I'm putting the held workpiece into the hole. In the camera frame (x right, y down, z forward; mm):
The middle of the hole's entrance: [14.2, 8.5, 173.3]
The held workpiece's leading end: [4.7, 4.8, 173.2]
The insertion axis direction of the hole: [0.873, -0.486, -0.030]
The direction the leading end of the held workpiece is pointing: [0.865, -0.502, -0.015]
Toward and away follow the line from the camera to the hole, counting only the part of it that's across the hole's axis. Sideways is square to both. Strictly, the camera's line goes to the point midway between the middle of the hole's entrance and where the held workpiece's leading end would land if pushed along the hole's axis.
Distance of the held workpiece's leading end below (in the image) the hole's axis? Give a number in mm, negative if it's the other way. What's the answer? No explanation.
-7.8
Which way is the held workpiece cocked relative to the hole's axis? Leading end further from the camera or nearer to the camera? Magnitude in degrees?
Further, 1°
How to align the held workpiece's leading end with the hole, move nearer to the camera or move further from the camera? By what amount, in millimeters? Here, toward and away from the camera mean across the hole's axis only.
Further, 0.7 mm
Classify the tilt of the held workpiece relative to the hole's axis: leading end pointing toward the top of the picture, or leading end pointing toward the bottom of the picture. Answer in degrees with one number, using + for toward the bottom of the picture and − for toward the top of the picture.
-1
